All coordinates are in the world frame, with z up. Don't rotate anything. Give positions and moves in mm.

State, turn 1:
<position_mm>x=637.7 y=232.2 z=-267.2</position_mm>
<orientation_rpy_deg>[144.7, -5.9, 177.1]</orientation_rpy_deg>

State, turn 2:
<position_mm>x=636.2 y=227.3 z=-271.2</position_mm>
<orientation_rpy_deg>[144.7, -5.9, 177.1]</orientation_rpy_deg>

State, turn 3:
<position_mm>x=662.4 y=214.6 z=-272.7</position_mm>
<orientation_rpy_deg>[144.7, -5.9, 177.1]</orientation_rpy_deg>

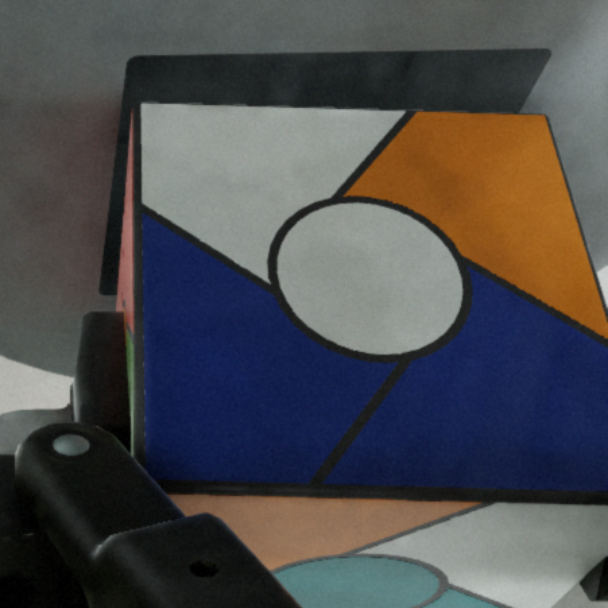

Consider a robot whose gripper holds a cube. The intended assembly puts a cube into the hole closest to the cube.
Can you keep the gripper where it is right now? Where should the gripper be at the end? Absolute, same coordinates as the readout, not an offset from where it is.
x=662.4 y=214.6 z=-272.7
